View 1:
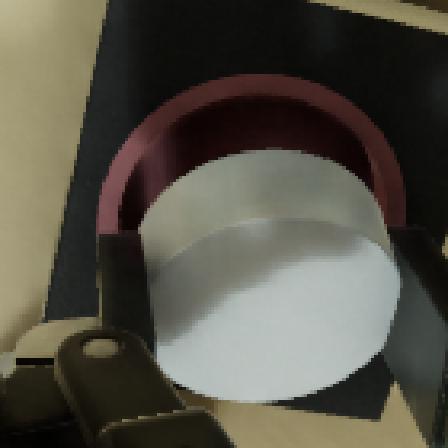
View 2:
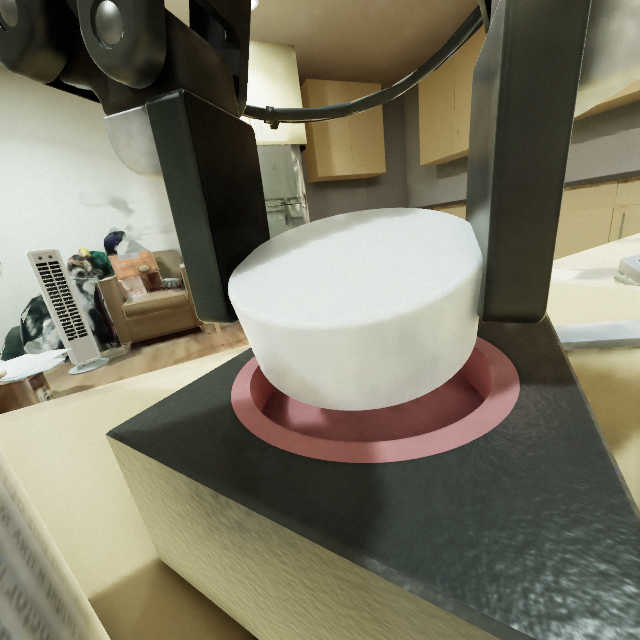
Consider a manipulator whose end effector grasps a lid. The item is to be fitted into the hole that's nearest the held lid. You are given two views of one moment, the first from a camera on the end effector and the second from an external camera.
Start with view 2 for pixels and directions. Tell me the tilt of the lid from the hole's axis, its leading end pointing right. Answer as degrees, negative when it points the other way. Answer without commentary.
3
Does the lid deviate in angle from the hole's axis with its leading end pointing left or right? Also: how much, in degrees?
3° right
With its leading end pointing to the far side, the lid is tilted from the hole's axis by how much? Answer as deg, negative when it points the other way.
18
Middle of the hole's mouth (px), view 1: (254, 226)
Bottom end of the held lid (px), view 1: (260, 250)
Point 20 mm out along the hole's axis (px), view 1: (269, 273)
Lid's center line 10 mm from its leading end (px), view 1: (267, 290)
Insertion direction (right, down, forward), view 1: [0.03, -0.33, 0.94]
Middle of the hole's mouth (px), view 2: (362, 361)
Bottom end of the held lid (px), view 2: (358, 322)
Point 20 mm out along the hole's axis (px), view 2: (354, 272)
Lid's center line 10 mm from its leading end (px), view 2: (351, 281)
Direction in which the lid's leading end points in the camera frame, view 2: [0.21, 0.79, 0.57]
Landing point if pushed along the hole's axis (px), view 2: (362, 362)
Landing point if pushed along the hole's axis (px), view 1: (254, 229)
